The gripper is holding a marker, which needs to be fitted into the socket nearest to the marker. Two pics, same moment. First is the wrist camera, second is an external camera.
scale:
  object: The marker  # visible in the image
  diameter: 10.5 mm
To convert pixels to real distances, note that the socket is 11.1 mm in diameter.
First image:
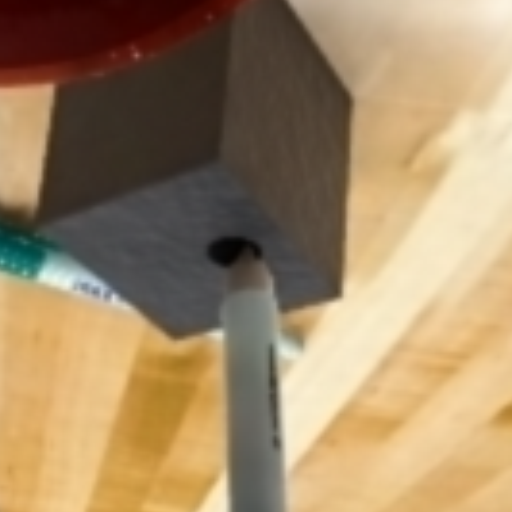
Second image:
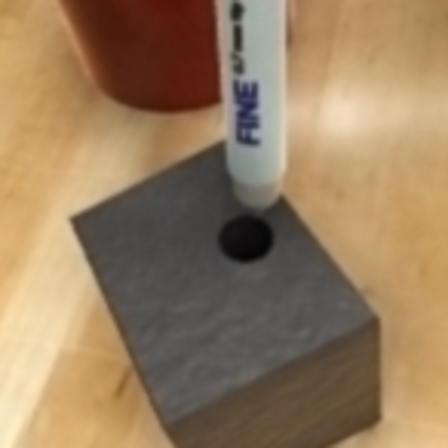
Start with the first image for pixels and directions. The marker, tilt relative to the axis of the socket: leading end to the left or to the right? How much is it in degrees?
Left, 5°
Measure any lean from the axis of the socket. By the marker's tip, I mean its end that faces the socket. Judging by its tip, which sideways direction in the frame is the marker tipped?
Left
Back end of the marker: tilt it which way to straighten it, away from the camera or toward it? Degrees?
Away from the camera, 8°
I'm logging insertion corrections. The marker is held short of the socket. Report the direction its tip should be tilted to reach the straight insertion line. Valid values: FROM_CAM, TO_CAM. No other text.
TO_CAM
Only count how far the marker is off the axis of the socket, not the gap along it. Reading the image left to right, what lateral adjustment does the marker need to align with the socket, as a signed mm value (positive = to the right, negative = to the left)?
-2.4 mm
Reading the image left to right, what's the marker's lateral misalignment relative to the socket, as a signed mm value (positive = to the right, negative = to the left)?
+2.4 mm
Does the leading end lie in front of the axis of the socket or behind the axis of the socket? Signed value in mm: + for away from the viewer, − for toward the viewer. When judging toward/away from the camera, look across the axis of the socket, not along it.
-4.5
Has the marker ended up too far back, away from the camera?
No
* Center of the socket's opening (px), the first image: (233, 252)
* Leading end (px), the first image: (246, 246)
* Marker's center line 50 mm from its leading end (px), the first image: (256, 467)
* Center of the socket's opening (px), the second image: (245, 238)
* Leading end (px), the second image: (258, 215)
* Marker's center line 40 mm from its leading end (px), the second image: (252, 59)
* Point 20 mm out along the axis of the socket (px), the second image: (230, 180)
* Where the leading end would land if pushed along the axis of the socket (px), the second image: (258, 219)
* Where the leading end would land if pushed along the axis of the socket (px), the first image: (247, 240)
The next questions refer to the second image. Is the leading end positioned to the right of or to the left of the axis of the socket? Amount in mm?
Right, 3.4 mm
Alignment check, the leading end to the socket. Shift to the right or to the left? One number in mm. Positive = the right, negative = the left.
-3.4
